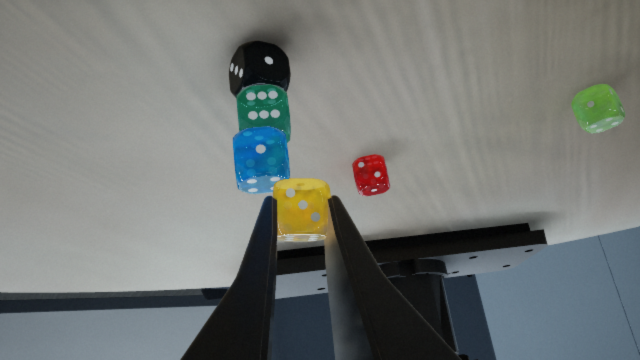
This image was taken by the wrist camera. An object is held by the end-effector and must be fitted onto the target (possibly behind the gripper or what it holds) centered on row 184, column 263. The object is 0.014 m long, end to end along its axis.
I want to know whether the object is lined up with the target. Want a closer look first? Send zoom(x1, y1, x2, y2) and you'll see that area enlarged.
zoom(190, 90, 380, 280)
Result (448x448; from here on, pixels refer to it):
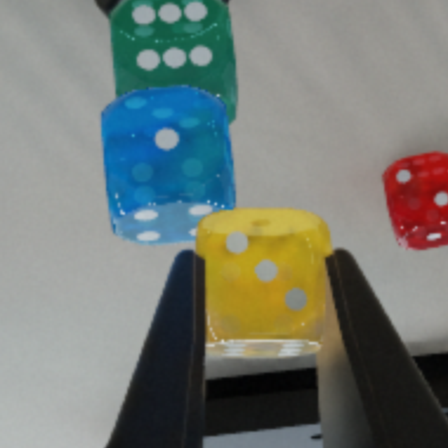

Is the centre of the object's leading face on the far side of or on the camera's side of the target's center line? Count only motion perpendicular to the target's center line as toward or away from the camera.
Camera's side

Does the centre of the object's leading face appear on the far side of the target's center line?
No

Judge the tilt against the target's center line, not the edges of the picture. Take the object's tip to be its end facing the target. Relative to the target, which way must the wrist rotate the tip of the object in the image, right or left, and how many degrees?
Left, 6.4 degrees

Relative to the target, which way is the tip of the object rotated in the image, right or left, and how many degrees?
Right, 6.4 degrees

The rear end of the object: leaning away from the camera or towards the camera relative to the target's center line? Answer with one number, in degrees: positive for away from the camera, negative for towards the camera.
8.2

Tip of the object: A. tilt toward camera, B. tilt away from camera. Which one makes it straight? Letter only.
B
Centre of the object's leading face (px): (260,221)
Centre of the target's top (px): (174,223)
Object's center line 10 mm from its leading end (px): (261,312)
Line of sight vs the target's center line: 66.9 degrees
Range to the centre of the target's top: 14.6 cm
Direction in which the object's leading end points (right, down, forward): [-0.02, -0.97, 0.26]
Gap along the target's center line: 2.3 mm
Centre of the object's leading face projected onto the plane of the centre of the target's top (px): (258,202)
